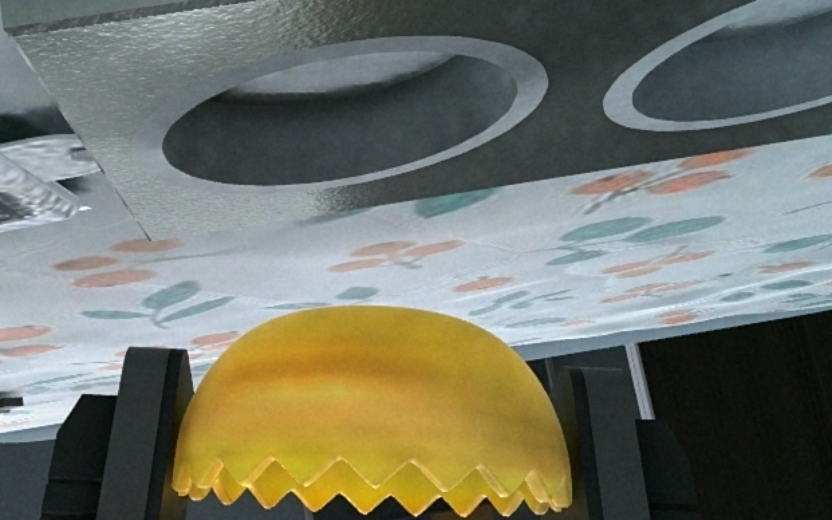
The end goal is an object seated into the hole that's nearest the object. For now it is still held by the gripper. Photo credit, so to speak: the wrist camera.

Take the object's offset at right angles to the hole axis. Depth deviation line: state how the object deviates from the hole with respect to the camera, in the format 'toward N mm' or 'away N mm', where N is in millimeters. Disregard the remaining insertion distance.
toward 2.1 mm

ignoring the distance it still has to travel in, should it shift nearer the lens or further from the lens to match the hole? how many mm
further from the lens, 2.1 mm

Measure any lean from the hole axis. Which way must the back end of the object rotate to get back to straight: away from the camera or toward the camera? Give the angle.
Away from the camera, 6°

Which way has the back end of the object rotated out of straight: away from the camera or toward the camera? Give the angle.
Toward the camera, 6°

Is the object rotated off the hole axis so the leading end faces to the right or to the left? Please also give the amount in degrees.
11° right

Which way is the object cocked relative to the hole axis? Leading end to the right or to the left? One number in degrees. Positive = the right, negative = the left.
11
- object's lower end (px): [374, 326]
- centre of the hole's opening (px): [340, 128]
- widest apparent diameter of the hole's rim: 360 px
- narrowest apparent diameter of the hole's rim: 119 px
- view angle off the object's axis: 77°
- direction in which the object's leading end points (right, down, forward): [0.04, -0.95, 0.30]
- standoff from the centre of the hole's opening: 27.0 mm
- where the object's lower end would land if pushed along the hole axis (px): [338, 123]
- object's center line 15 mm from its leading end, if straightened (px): [395, 446]
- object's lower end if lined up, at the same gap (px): [375, 328]
